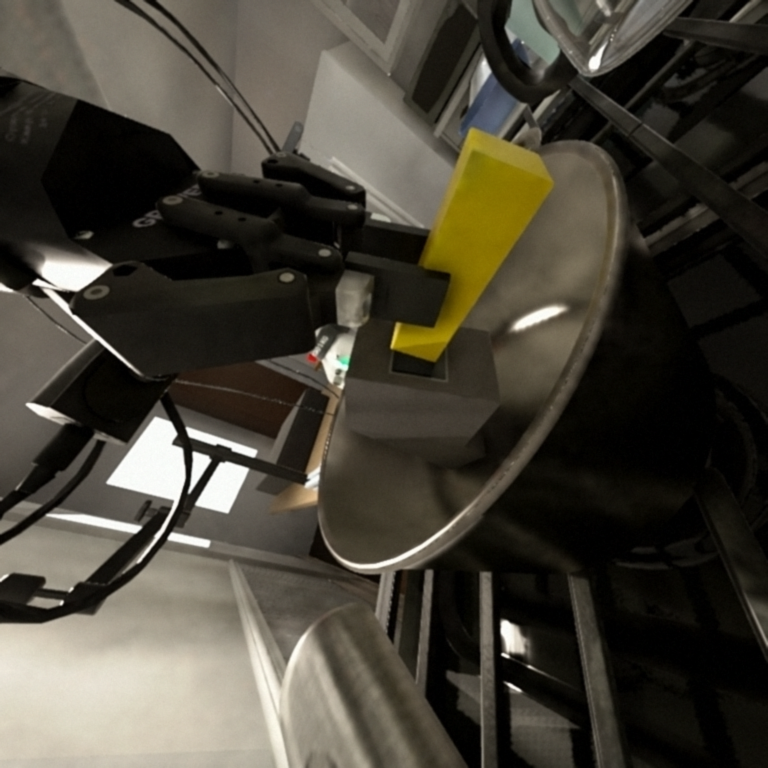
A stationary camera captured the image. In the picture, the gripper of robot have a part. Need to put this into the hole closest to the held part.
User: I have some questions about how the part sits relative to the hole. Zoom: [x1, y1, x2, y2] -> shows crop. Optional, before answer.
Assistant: [200, 40, 610, 450]
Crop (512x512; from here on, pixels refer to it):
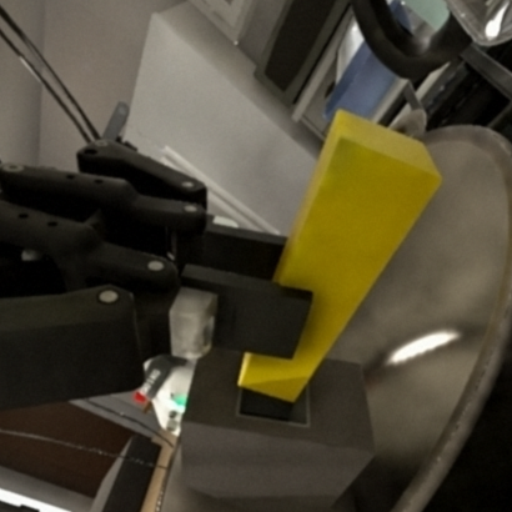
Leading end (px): [269, 372]
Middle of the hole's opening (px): [274, 392]
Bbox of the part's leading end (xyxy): [237, 344, 297, 403]
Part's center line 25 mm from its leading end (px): [292, 327]
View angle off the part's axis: 47.2 degrees
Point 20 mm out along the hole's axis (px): [284, 358]
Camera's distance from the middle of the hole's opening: 14.8 cm
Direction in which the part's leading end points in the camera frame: [-0.24, 0.53, 0.81]
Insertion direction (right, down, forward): [-0.10, 0.59, 0.80]
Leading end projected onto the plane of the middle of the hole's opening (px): [265, 385]
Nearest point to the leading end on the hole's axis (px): [278, 380]

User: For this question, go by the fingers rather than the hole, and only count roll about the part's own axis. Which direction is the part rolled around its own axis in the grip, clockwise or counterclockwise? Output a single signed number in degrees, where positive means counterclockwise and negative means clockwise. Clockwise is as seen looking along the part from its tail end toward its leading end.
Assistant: 0.9

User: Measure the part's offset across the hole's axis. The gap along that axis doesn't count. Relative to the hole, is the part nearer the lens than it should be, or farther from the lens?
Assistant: Farther

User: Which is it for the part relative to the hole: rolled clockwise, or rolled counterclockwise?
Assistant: Clockwise

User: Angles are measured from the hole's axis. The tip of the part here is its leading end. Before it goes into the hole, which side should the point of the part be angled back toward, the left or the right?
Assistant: It should be angled back toward the right.

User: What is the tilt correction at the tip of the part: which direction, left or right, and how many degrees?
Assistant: Right, 8.9°

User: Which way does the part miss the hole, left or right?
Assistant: left

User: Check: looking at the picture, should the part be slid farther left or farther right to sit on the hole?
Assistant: Farther right
